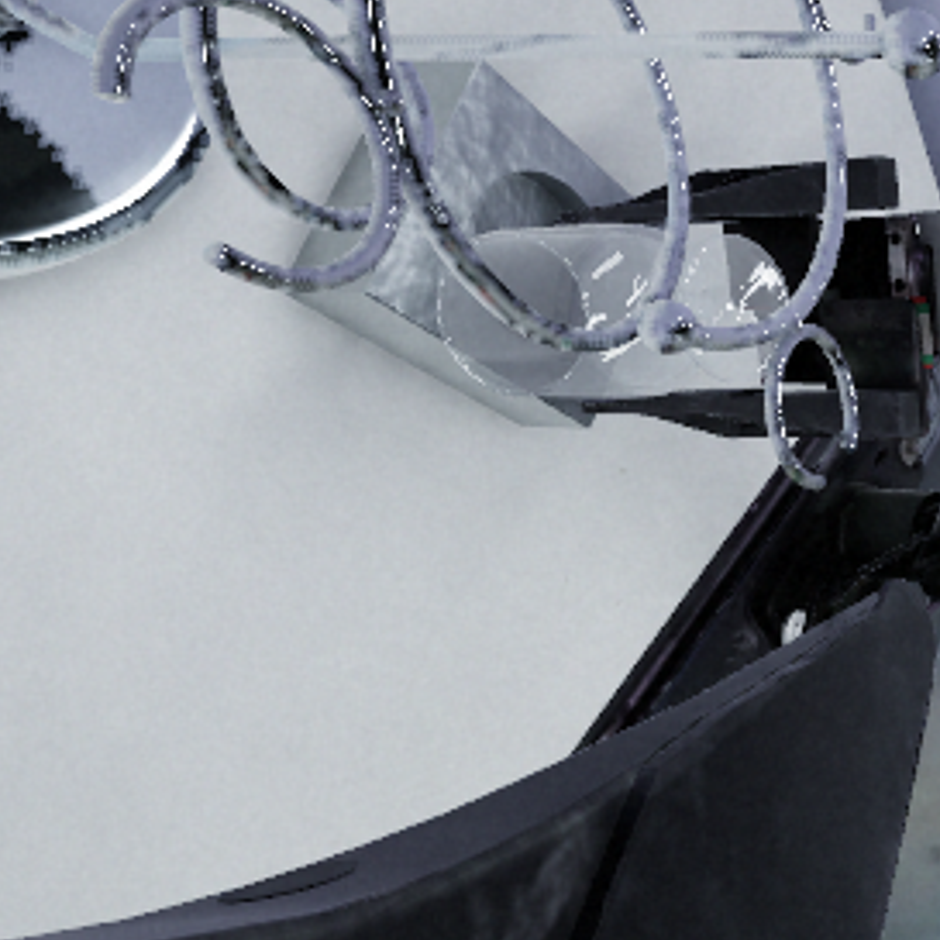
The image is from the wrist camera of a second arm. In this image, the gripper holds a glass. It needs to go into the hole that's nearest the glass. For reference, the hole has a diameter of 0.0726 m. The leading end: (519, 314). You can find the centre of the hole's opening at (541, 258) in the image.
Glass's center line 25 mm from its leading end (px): (564, 313)
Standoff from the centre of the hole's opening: 5.0 mm
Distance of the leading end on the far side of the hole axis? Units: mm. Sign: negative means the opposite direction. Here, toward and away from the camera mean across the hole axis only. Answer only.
-18.6
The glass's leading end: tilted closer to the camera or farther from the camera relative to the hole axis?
Farther
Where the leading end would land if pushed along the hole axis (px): (508, 314)
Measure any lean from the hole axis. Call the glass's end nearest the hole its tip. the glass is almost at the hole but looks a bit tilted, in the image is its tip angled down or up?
its tip is angled down.
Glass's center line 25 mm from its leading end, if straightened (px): (571, 316)
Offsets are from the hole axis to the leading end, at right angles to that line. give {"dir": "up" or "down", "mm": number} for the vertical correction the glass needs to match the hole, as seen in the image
{"dir": "up", "mm": 23.6}
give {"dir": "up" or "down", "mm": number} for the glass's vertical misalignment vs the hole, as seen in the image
{"dir": "down", "mm": 23.6}
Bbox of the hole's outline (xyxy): [466, 170, 606, 343]
